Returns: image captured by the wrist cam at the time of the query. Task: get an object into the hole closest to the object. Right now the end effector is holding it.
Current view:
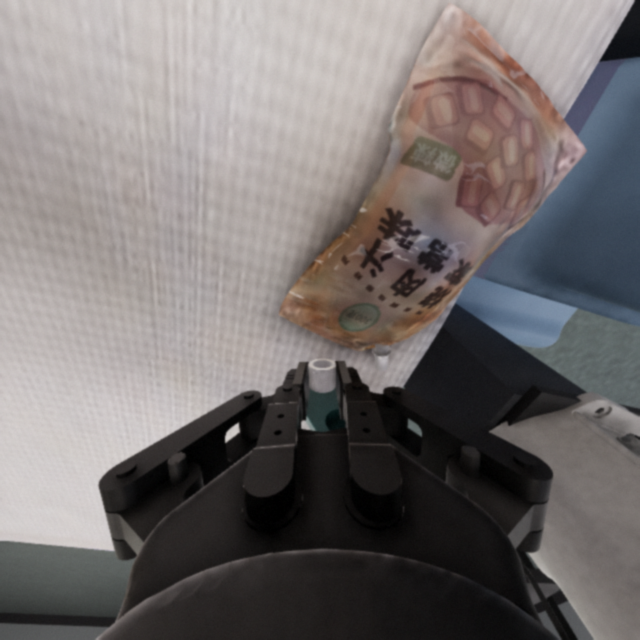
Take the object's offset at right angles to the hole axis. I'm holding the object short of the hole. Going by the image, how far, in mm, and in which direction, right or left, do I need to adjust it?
7.9 mm, right
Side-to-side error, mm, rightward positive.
-7.9 mm
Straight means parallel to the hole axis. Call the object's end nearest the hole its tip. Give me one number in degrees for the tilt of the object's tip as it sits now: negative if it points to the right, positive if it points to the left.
+8°
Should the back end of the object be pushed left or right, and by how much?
Left, 8°
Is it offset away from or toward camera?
Away
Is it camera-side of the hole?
No.
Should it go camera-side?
Yes.
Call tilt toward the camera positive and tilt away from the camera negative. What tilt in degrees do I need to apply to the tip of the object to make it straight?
-14°
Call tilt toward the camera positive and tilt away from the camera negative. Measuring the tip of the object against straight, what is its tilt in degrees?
+14°
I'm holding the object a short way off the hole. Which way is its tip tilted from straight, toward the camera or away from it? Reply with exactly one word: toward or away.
toward
